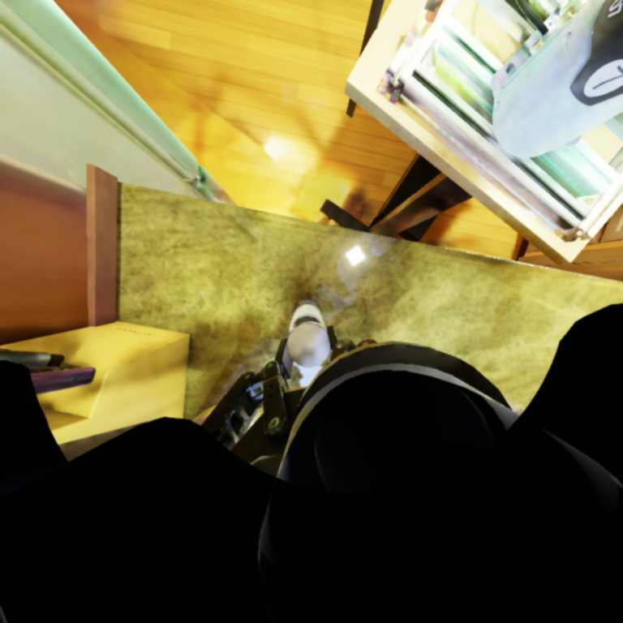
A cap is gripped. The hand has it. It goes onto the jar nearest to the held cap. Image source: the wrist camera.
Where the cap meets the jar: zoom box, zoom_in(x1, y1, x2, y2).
zoom_in(240, 290, 340, 390)
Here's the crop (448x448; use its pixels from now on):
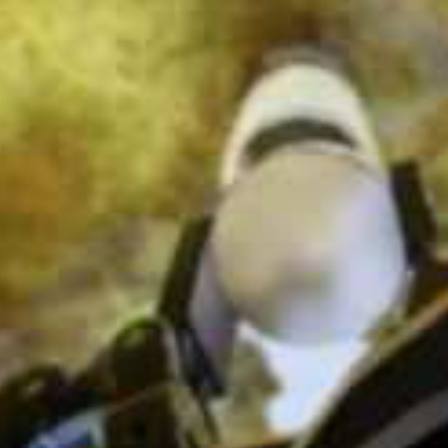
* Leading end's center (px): (315, 237)
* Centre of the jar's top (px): (300, 188)
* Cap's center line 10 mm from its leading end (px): (308, 246)
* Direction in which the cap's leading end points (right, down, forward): [0.14, -0.02, 0.99]
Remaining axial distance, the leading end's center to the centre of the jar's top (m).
Unclear at this size: probably 0.0020 to 0.0230 m. A closer look would settle it.
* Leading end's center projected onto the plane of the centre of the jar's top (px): (314, 219)
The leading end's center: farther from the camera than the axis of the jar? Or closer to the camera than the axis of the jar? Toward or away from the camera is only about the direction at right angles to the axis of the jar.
Farther
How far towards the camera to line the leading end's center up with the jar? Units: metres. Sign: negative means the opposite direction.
0.0081
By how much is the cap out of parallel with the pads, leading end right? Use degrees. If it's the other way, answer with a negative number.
2
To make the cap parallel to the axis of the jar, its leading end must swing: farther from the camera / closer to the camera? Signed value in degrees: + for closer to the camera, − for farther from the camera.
8
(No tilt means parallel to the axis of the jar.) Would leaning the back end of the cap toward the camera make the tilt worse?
Yes
